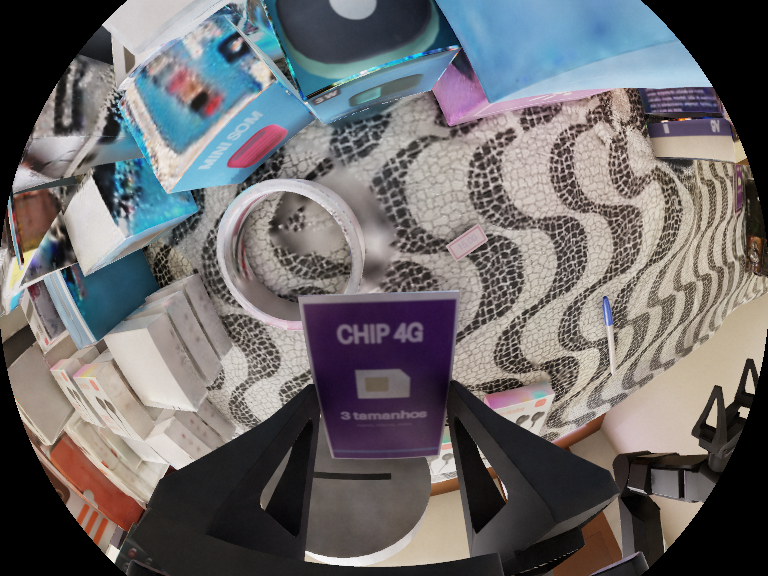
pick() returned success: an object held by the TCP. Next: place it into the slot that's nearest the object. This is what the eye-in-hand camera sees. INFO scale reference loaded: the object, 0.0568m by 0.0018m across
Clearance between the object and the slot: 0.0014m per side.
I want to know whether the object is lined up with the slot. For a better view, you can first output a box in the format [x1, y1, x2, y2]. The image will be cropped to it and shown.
[190, 240, 510, 560]
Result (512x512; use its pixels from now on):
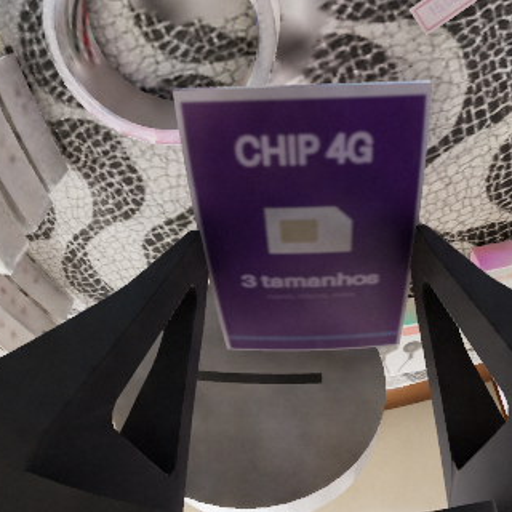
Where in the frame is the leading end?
(313, 348)
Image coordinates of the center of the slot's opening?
(243, 378)
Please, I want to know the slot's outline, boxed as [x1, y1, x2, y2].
[167, 367, 322, 383]
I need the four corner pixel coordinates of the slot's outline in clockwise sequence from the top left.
(169, 367), (321, 373), (322, 383), (167, 377)
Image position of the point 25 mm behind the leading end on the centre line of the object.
(310, 300)
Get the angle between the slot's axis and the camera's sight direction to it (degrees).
28
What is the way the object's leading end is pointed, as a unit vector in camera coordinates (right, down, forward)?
[0.03, 0.95, 0.31]
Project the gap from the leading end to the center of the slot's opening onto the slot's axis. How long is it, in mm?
26.6 mm
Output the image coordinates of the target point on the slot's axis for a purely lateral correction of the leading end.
(231, 343)
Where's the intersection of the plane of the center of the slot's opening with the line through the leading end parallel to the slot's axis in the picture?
(315, 382)
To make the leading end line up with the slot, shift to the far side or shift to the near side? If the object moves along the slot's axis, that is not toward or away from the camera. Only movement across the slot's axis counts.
Far side
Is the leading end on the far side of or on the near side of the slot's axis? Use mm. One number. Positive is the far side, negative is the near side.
-7.1
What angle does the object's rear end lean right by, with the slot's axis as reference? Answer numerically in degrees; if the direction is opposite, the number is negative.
1
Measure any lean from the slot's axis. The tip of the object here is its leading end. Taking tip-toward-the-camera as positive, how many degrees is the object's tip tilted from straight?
4 degrees
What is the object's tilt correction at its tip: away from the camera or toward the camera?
The tip needs 4° away from the camera.
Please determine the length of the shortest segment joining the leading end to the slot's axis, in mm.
27.3
